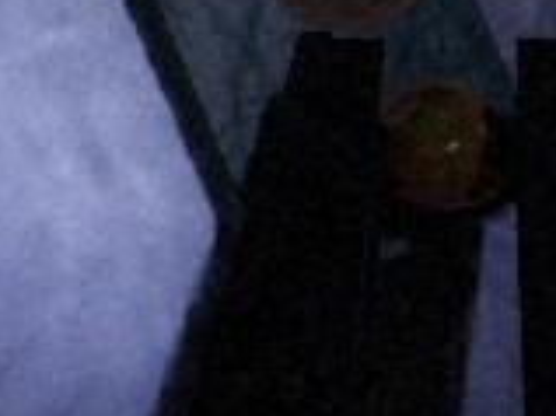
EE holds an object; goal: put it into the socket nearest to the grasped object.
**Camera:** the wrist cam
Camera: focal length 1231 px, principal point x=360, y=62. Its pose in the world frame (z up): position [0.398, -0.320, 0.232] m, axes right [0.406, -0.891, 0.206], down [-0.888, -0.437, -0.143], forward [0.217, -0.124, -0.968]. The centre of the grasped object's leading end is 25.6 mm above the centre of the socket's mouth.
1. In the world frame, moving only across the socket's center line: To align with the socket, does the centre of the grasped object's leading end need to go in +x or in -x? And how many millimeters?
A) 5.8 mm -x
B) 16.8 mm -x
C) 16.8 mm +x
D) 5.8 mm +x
D
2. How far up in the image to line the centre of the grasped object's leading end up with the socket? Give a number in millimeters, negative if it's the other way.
2.9
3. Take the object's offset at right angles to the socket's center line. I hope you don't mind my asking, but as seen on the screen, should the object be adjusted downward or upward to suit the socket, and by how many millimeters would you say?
Upward, 2.9 mm
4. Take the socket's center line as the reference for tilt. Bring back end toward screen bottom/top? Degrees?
Toward screen bottom, 13°
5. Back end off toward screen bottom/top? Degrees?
Toward screen top, 13°
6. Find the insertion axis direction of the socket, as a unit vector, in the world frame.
[0.00, 0.00, -1.00]
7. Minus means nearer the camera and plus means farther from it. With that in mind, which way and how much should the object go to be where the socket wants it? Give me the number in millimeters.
+5.5 mm
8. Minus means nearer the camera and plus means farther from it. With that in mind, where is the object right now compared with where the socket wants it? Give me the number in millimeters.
-5.5 mm
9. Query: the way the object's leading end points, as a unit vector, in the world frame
[-0.20, -0.12, -0.97]
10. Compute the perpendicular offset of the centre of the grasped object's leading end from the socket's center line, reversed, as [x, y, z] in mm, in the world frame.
[5.8, -2.3, 0.0]
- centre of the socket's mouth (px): x=430, y=144
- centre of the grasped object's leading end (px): x=446, y=158
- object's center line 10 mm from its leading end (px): x=462, y=138
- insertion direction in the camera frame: [-0.21, 0.14, 0.97]
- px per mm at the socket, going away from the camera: 5.7
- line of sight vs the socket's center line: 16°
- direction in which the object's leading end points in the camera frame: [-0.18, 0.36, 0.91]
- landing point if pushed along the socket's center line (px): x=404, y=169
